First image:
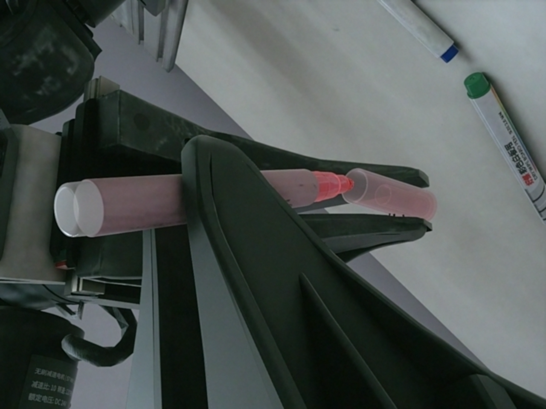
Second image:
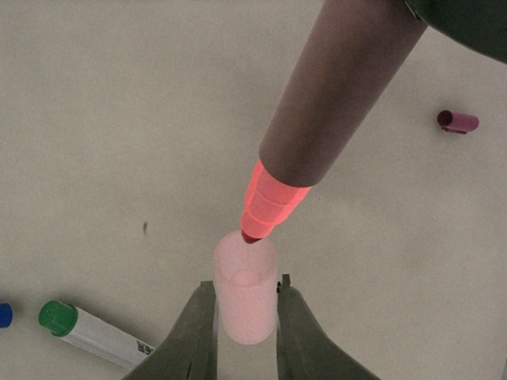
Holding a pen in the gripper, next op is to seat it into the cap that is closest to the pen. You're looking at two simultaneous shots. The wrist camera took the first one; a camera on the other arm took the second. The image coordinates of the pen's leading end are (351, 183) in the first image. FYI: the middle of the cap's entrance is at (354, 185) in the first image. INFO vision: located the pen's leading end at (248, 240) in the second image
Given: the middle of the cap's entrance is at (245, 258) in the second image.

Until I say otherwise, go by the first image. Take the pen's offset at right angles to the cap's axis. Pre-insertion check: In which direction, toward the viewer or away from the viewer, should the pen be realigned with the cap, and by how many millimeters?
Away from the viewer, 2 mm

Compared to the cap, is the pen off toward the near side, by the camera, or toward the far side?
Toward the near side, 2 mm.

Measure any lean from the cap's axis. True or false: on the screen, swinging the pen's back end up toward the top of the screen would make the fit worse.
False

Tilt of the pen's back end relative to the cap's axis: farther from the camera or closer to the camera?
Closer

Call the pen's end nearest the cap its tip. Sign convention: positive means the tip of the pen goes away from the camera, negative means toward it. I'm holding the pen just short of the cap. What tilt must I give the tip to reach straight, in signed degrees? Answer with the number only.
-13

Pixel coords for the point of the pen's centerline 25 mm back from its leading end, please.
(307, 188)

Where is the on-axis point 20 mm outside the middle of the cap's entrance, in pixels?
(313, 173)

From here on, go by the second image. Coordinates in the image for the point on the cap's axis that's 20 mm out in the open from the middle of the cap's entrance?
(241, 211)

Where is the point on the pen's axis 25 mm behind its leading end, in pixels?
(291, 163)

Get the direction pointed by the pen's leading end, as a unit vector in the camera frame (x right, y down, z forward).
[-0.28, 0.55, 0.79]

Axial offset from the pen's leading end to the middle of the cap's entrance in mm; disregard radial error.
4 mm

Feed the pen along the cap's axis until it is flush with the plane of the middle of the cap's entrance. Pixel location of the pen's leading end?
(248, 248)

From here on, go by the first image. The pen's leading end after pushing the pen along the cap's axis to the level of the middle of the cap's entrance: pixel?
(359, 186)
